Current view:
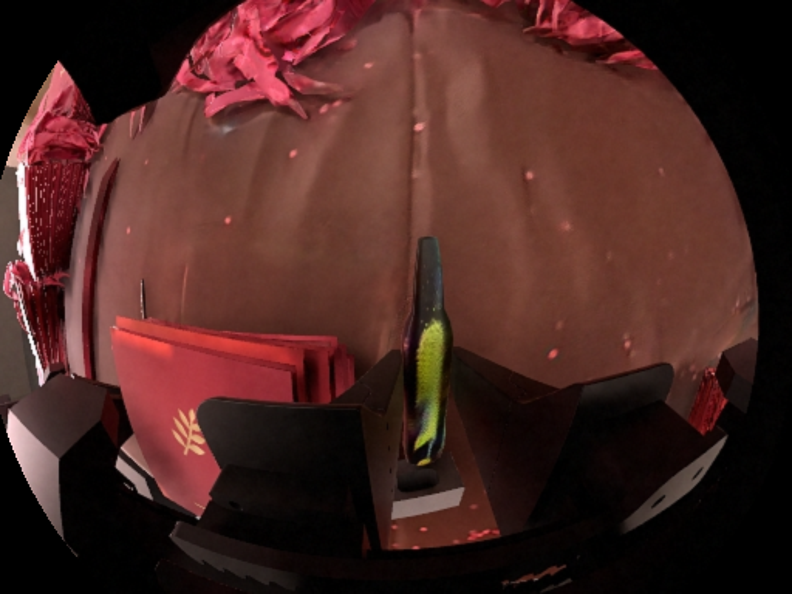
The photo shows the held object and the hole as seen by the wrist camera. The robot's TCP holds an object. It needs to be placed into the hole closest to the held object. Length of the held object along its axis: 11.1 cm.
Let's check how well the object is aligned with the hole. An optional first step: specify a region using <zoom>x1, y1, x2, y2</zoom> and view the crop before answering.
<zoom>340, 310, 540, 510</zoom>
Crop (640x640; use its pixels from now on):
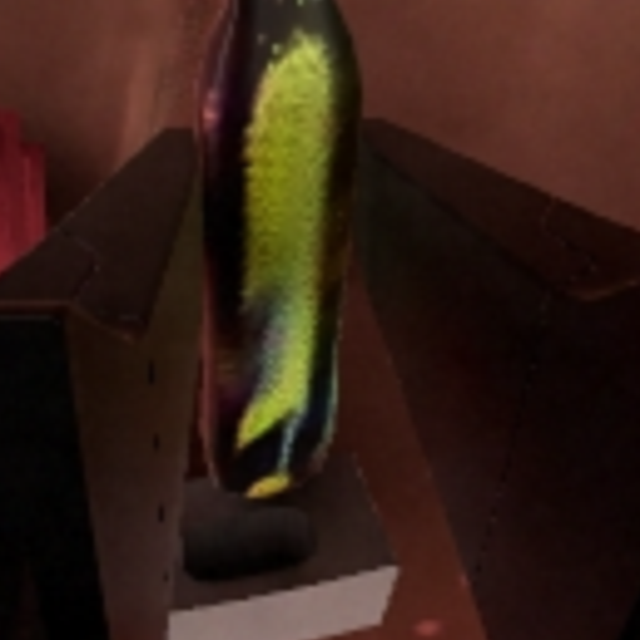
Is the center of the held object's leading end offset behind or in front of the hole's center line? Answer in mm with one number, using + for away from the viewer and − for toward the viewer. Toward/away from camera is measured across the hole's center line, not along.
11.3
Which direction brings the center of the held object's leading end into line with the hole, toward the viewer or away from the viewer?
Toward
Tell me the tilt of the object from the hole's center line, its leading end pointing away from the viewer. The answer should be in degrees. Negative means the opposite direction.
-1
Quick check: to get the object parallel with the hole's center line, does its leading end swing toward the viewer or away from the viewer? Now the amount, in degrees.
Away, 1 degree
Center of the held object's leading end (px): (264, 484)
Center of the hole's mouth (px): (248, 544)
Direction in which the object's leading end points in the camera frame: [0.03, 0.92, 0.38]
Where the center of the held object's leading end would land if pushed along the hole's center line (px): (264, 487)
